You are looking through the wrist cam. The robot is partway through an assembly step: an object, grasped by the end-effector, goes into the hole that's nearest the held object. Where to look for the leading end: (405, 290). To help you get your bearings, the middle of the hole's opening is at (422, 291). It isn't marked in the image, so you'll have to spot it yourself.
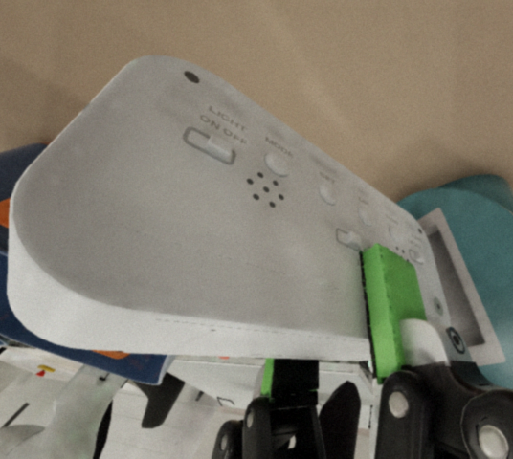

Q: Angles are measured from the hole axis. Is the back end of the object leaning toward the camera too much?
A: Yes

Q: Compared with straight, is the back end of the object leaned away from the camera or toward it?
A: Toward the camera

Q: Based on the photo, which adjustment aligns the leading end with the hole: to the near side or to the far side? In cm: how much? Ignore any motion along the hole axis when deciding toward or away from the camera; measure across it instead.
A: 0.21 cm to the near side

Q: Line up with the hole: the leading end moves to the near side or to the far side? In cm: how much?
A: 0.21 cm to the near side

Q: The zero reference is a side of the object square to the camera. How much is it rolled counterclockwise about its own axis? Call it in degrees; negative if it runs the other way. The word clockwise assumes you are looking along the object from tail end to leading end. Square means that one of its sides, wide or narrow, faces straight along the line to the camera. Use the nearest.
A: 33

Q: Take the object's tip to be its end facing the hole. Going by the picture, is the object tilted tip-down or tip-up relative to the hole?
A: tip-down

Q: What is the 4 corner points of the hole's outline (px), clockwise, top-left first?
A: (379, 255), (436, 222), (487, 345), (408, 360)

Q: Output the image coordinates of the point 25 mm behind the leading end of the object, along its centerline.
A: (378, 280)

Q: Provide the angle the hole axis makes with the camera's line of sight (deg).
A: 34

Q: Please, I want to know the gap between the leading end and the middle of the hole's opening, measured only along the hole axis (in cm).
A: 1.38

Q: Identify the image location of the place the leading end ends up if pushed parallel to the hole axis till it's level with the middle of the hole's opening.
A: (419, 290)

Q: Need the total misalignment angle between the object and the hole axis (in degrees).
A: 12
